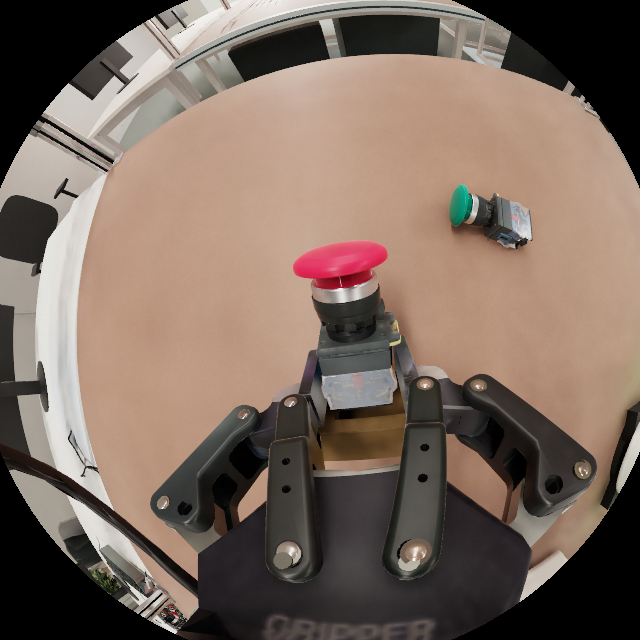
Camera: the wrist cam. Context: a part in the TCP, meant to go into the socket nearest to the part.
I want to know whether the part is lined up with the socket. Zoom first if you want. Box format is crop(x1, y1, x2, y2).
crop(230, 140, 540, 450)
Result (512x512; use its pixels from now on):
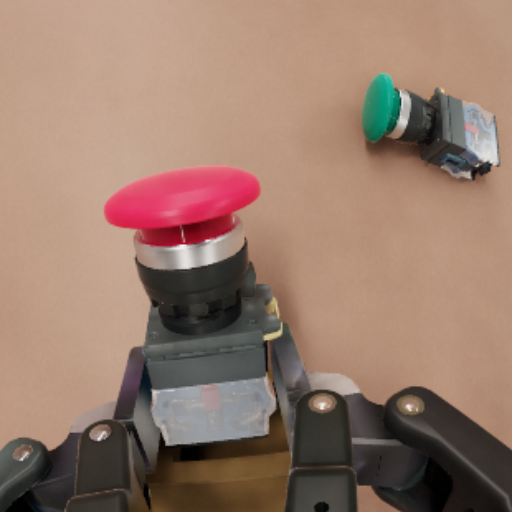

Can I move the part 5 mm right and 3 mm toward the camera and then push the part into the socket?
Yes. It's already straight, so go ahead.

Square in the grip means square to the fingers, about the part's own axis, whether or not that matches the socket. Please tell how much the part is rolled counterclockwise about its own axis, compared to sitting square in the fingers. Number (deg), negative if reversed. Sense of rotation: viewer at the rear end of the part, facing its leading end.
1

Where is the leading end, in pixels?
[215, 415]

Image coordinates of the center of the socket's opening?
[232, 419]

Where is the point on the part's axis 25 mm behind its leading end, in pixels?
[207, 357]

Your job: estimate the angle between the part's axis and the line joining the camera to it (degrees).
44

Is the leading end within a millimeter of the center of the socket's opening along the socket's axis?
Yes

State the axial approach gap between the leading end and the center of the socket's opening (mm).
1

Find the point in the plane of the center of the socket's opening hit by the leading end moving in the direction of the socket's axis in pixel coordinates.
[215, 416]
